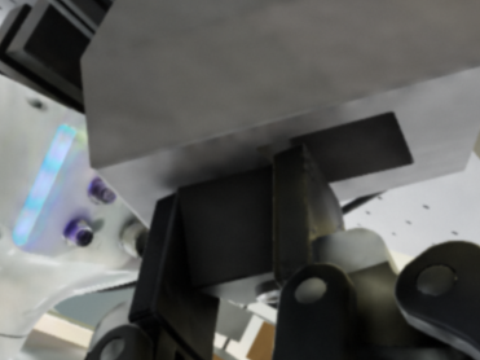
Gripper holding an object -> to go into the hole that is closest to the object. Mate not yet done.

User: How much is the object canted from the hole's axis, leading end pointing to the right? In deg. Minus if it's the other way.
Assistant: 1
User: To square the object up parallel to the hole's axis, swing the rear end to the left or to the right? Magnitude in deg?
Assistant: Right, 1 degree
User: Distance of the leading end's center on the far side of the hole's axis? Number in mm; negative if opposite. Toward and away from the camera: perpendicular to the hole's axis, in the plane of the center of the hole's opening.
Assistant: 0.9
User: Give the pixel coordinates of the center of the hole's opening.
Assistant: [341, 156]
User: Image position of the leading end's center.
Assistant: [252, 191]
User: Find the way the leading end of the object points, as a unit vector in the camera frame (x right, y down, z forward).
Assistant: [-0.18, -0.90, 0.40]
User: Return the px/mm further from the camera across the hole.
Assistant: 1.9
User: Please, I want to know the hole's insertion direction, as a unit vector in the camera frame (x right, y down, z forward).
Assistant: [-0.19, -0.89, 0.41]
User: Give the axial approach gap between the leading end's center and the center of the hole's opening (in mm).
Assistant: 2.5 mm
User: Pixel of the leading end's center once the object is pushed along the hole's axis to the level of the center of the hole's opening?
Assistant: [250, 182]
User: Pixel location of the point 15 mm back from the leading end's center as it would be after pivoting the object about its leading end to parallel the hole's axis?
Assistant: [264, 247]
